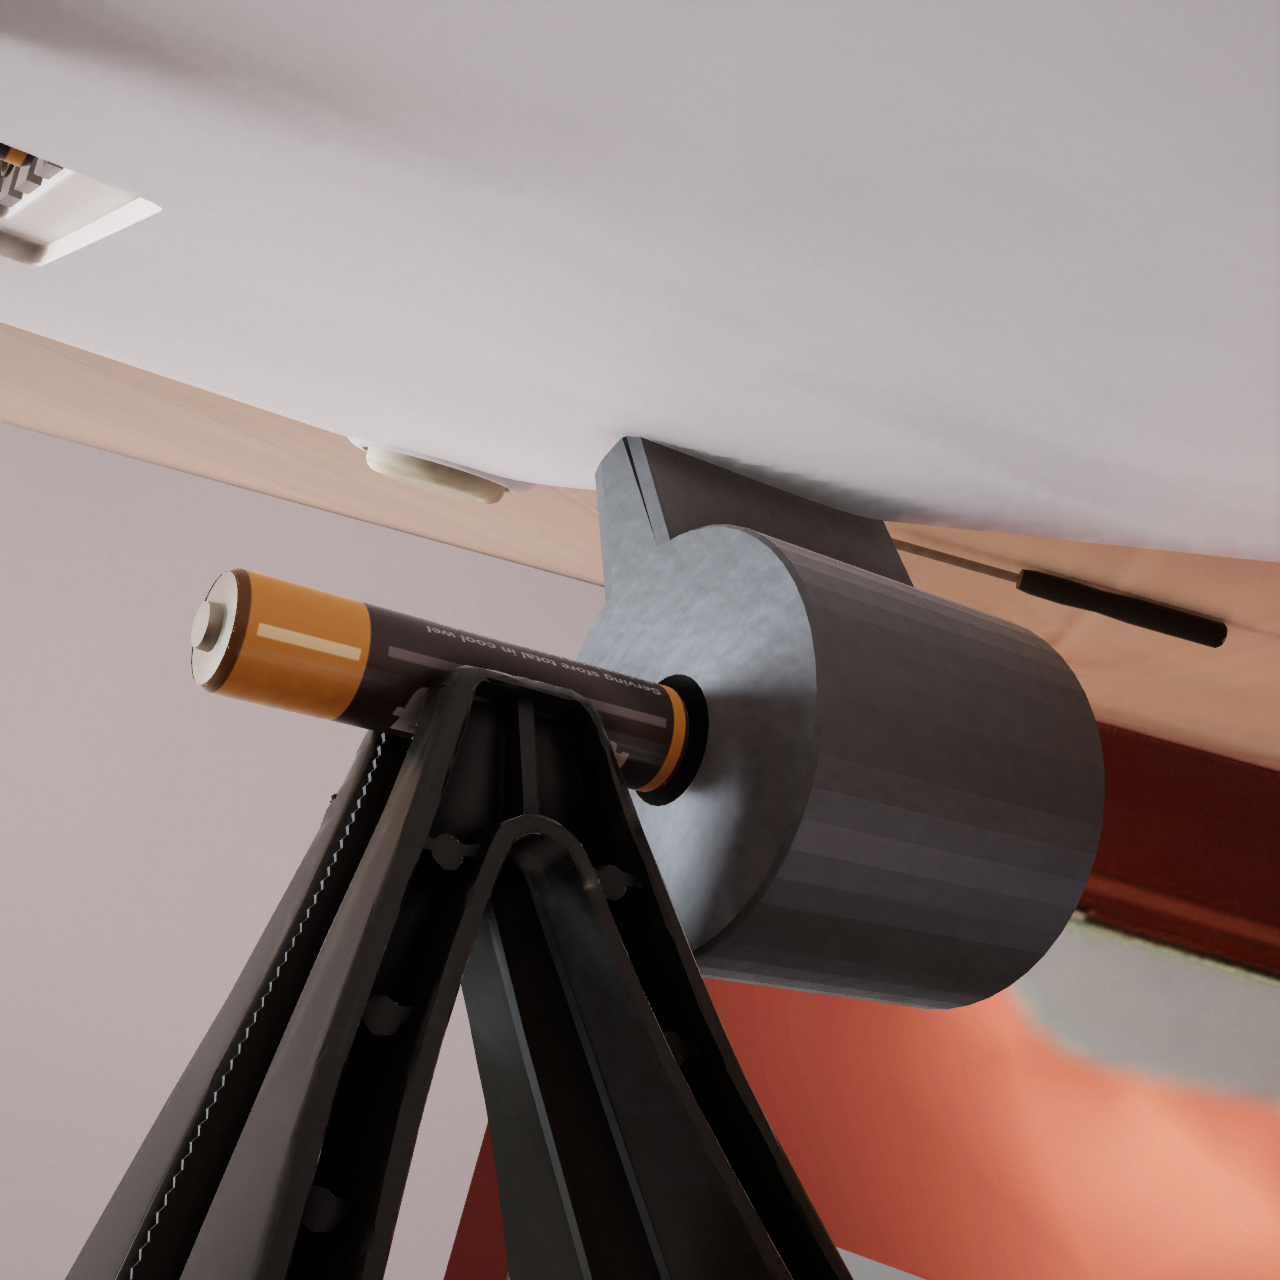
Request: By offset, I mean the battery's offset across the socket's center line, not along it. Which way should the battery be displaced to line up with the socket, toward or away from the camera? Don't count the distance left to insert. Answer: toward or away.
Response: away
